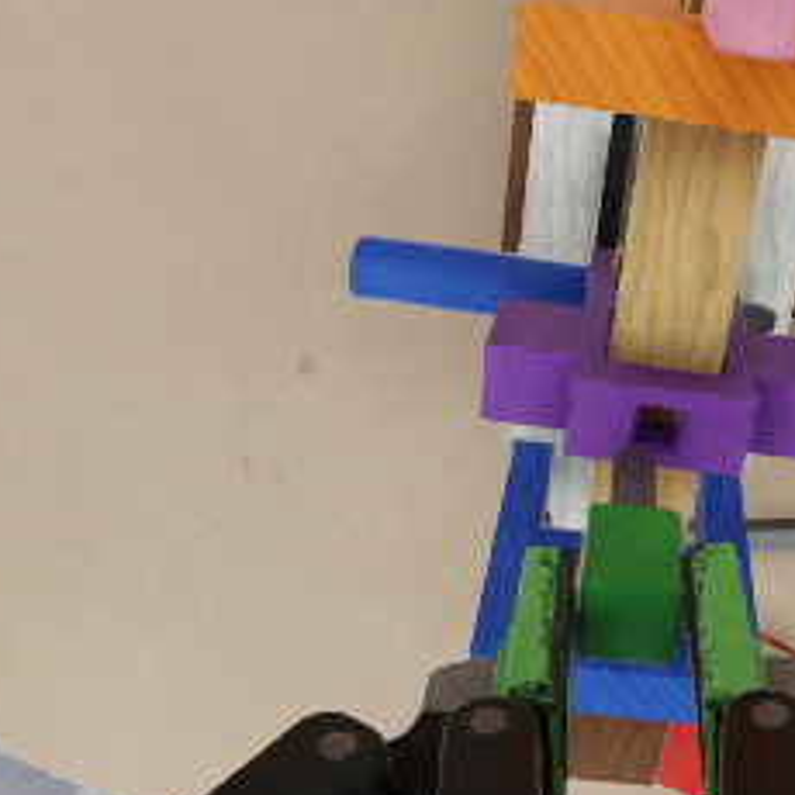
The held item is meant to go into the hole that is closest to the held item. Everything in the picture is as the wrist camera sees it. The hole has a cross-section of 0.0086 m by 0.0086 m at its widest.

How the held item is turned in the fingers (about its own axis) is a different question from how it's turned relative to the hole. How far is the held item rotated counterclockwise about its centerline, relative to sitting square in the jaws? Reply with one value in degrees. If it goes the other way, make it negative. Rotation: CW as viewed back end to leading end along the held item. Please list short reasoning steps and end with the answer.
Across its leading end, its midline runs from x=618, y=458 to x=647, y=461
Square in the fingers, that would run from x=618, y=460 to x=647, y=460
So it's rolled about 6° clockwise
Answer: -6
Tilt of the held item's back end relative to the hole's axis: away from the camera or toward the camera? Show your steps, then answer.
If it were straight, the held item would be seen about 34° from end-on
It's seen about 30° from end-on
Its back end leans 34 - 30 = 4° toward the camera, so its leading end points away from the camera
Answer: Toward
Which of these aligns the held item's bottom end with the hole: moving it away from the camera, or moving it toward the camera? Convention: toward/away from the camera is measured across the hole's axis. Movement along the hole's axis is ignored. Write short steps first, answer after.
Leading end at x=632, y=460, hole at x=659, y=429
Gap along the axis ≈ 1.1 mm
Pushed straight in, it lands at x=633, y=457
Its miss has a component of 28.5 px away from the camera
Scale that way ≈ 4.25 px/mm
Offset = 28.5 / 4.25 = 6.7 mm
Answer: Toward
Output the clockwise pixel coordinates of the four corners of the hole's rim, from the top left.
x=638, y=405, x=686, y=412, x=678, y=451, x=632, y=446
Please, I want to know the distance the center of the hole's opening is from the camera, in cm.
19.0 cm
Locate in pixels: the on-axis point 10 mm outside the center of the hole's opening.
x=658, y=458
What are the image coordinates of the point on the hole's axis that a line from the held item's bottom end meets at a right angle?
x=659, y=432
